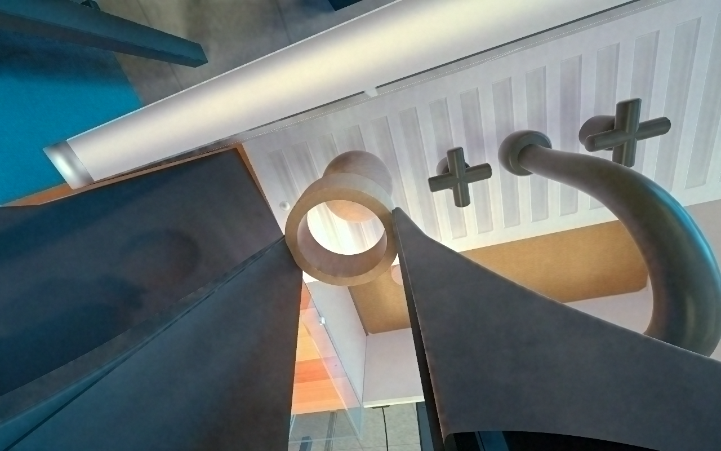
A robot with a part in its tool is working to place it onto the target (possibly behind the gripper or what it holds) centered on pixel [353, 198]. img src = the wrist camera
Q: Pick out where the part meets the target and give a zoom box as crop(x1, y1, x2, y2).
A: crop(270, 140, 410, 280)
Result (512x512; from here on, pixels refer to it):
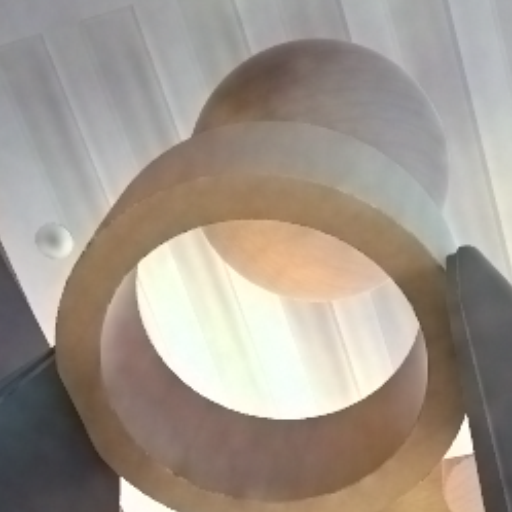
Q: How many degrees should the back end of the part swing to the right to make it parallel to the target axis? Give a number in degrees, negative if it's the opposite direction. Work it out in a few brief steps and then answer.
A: Leading end at (278, 299)
10 mm back along its center line: (269, 344)
If it were straight, that would be at (266, 338)
The difference has a component of 3.9 px to the right
At about 9.79 px/mm, that's 3.9 / 9.79 = 0.4 mm
Its back end leans asin(0.4 / 10) = 2° that way, so its leading end points to the left
Answer: -2
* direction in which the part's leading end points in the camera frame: [0.05, -0.47, 0.88]
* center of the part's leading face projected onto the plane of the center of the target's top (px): (304, 217)
